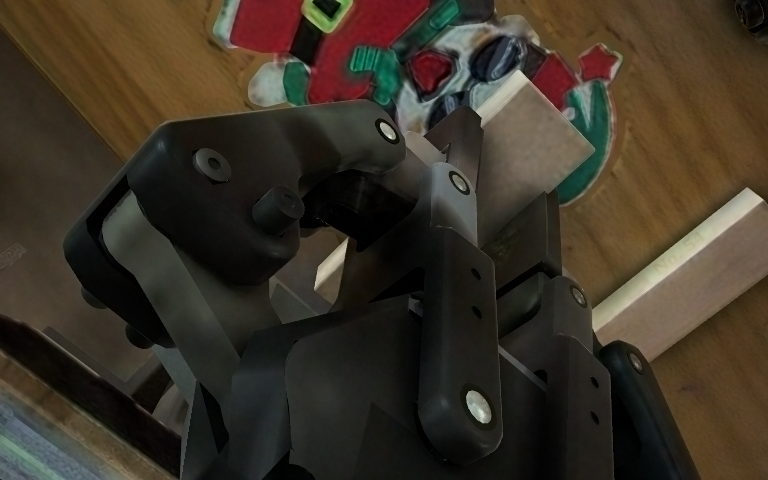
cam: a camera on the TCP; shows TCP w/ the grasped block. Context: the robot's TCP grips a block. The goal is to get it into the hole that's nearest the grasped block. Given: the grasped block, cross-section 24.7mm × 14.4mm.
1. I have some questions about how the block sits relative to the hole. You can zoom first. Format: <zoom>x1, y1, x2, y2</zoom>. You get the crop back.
<zoom>200, 0, 600, 400</zoom>
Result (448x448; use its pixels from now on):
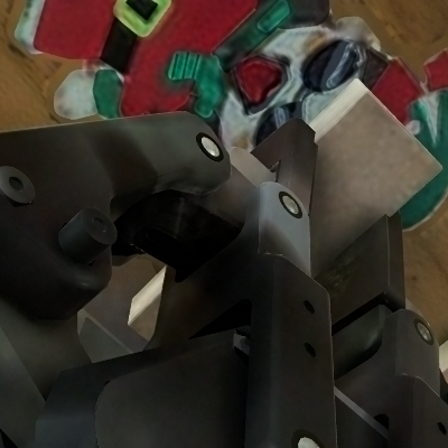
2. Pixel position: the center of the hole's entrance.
(120, 364)
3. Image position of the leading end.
(166, 342)
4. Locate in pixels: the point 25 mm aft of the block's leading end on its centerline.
(238, 275)
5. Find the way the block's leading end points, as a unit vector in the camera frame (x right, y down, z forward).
[-0.69, 0.67, 0.28]
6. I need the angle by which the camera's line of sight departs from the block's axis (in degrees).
68 degrees
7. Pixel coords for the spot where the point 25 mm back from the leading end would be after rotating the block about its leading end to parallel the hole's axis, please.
(239, 276)
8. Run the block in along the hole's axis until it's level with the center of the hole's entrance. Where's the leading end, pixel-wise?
(124, 381)
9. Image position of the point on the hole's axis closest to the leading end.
(162, 326)
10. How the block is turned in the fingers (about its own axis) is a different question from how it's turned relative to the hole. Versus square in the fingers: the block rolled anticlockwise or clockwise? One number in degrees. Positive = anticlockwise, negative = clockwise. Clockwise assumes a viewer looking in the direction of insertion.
-2
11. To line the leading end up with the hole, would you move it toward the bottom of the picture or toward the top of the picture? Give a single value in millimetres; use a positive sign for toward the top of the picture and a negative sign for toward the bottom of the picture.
3.7
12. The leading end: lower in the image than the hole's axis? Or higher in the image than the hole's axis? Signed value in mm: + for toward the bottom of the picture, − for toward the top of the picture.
3.7
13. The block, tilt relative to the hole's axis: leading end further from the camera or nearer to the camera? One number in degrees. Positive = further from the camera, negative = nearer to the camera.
-1
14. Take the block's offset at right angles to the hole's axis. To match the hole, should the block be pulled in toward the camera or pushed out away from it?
Pushed out
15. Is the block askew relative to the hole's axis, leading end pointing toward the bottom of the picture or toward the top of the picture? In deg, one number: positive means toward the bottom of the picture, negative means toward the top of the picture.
1
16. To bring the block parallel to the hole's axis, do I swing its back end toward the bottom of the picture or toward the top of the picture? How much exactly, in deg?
down, 1 degree
